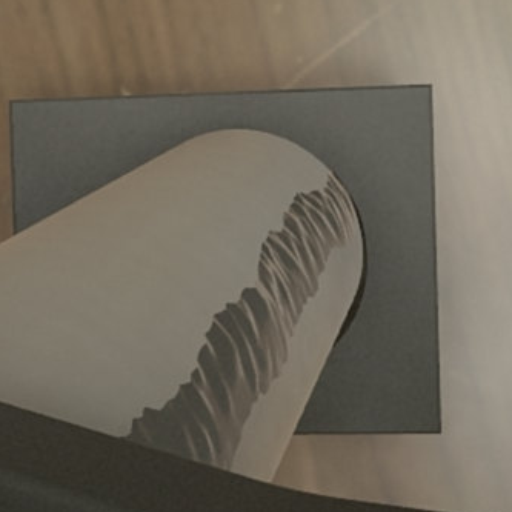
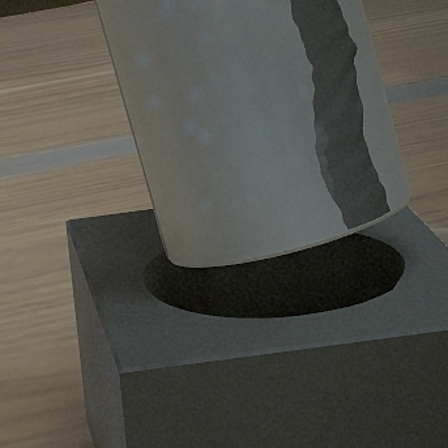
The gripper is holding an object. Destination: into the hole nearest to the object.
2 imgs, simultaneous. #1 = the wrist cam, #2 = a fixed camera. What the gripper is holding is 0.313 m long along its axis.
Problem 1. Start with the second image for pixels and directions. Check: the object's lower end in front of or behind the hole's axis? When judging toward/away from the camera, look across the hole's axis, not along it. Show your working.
Leading end at (286, 230), hole at (272, 269)
Gap along the axis ≈ 7.3 mm
Pushed straight in, it lands at (289, 267)
Its miss has a component of 1.1 px away from the viewer
Scale that way ≈ 1.89 px/mm
Offset = 1.1 / 1.89 = 0.6 mm
So: behind
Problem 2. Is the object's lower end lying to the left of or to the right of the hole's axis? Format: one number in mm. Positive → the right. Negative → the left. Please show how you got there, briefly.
Leading end at (286, 230), hole at (272, 269)
Gap along the axis ≈ 7.3 mm
Pushed straight in, it lands at (289, 267)
Its miss has a component of 17.0 px to the right
Scale that way ≈ 5.51 px/mm
Offset = 17.0 / 5.51 = 3.1 mm
So: +3.1
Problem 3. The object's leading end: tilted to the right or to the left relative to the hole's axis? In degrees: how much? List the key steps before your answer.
Leading end at (286, 230)
30 mm back along its center line: (244, 72)
If it were straight, that would be at (277, 71)
The difference has a component of 32.6 px to the left
At about 5.68 px/mm, that's 32.6 / 5.68 = 5.7 mm
Its back end leans asin(5.7 / 30) = 11° that way, so its leading end points to the right
So: right, 11 degrees
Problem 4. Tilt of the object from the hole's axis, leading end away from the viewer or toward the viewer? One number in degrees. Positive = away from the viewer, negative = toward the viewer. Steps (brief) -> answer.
If it were straight, the object would be seen about 71° from end-on
It's seen about 79° from end-on
Its back end leans 79 - 71 = 8° away from the viewer, so its leading end points toward the viewer
So: -8
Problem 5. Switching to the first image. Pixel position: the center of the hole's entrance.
(243, 262)
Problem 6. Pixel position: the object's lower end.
(240, 249)
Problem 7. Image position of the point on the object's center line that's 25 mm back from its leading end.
(206, 286)
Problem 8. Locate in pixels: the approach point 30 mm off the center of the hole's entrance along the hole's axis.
(231, 279)
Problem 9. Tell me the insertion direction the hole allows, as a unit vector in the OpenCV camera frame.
[0.11, -0.02, 0.99]
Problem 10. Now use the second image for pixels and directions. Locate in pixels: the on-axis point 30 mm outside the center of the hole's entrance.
(262, 113)
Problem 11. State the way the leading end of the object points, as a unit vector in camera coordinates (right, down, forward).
[0.29, 0.94, 0.17]
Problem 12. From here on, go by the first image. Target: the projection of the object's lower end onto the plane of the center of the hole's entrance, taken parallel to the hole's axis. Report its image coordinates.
(242, 246)
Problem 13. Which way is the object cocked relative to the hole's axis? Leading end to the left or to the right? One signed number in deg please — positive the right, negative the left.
+9
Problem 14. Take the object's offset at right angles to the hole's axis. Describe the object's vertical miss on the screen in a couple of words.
Too far up
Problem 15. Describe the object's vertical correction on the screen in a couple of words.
Move it down
